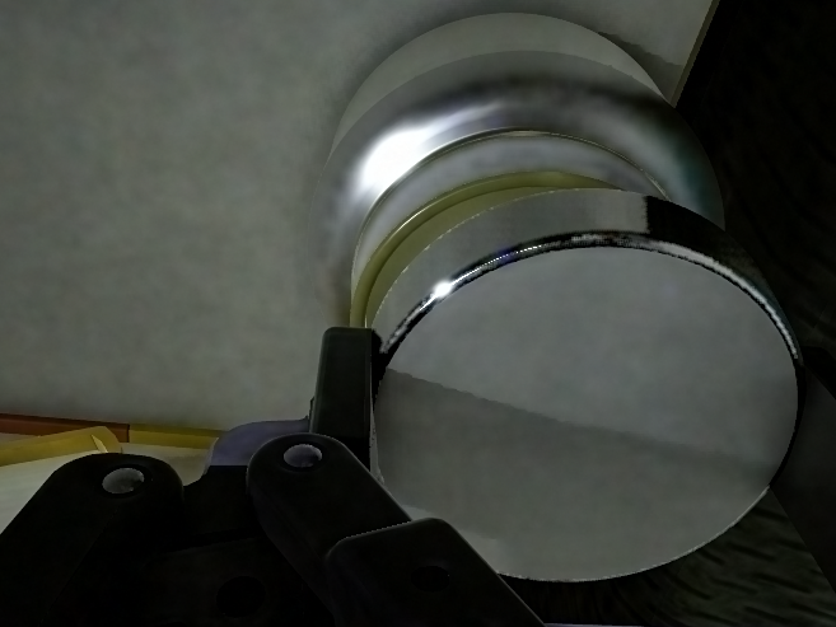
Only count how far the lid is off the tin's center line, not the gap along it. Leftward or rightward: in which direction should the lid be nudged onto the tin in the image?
Leftward
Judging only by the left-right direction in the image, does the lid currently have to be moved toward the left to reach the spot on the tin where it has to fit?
Yes
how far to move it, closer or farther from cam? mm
farther, 4 mm
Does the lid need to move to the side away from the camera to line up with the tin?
Yes
